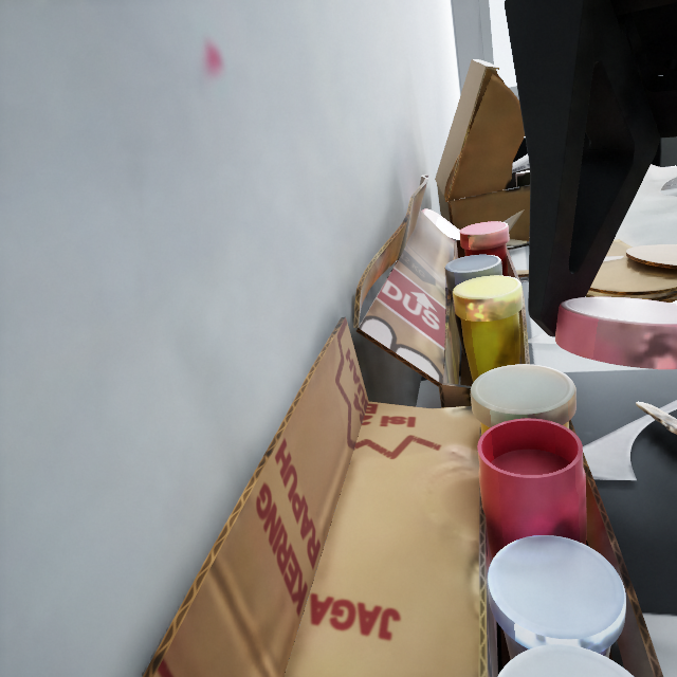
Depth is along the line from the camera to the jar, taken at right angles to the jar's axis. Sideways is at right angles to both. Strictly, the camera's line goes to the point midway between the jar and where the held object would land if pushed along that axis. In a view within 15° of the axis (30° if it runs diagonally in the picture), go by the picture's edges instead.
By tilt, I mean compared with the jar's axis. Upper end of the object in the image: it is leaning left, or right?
right
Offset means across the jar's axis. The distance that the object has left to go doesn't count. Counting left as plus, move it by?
22.2 mm
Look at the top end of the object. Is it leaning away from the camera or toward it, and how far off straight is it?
Away from the camera, 12 degrees
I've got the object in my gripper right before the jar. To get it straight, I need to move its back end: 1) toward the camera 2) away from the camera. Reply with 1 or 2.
1
